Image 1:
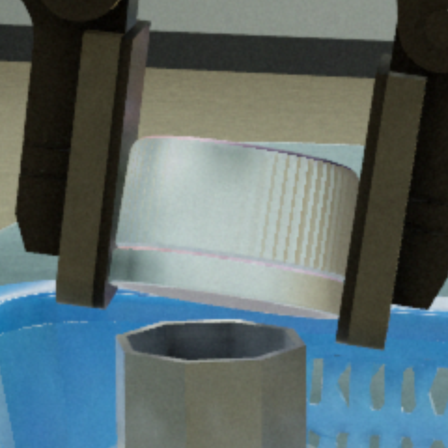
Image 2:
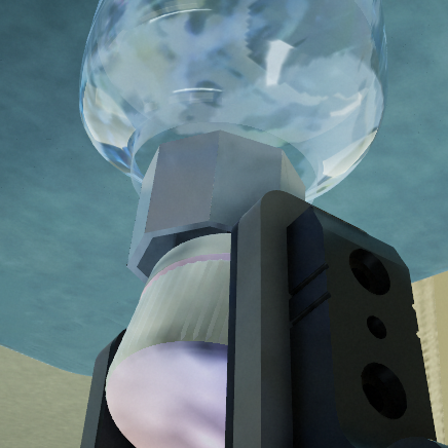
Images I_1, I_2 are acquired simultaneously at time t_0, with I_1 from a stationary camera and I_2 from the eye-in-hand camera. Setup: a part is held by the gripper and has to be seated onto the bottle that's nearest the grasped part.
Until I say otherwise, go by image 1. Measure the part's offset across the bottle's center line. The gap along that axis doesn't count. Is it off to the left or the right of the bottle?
right
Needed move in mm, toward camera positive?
-5.8 mm
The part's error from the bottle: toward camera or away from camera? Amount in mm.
Toward camera, 5.8 mm.
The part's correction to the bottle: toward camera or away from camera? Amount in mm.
Away from camera, 5.8 mm.
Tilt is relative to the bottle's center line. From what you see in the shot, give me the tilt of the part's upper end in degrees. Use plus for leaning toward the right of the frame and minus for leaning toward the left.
9°
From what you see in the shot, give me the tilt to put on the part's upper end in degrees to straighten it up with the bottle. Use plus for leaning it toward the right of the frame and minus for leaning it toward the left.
-9°
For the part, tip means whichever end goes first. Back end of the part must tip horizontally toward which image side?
Left
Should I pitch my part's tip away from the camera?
Yes.
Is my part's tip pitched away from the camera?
No.
